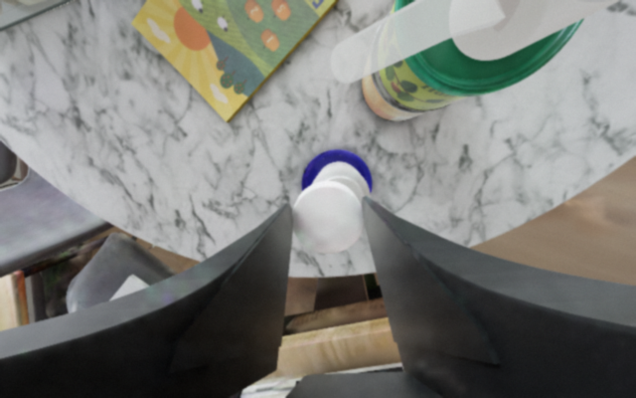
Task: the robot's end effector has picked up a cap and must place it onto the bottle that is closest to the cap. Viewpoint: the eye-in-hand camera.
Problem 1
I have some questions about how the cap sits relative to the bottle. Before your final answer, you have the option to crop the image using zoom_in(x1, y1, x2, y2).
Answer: zoom_in(270, 140, 390, 260)
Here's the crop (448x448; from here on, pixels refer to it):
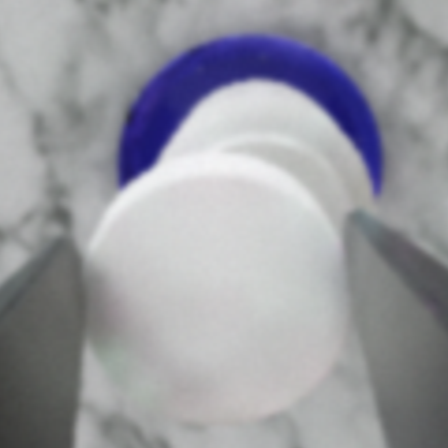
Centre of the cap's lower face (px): [215, 274]
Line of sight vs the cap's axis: 22°
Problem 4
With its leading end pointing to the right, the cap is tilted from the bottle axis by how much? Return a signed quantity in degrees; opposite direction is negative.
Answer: -4
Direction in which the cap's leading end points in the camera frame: [0.02, -0.31, 0.95]
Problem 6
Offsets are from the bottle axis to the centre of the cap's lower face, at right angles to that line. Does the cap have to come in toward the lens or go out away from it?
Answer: in
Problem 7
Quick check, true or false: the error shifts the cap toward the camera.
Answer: False
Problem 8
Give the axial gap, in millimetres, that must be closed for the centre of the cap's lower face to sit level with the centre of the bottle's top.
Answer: Can't tell exactly from this far: about 7 to 23 mm. A closer look would settle it.
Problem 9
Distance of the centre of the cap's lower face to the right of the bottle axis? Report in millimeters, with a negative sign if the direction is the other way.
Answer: -8.3
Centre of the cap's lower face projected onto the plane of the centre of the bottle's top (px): [218, 249]
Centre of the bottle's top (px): [259, 239]
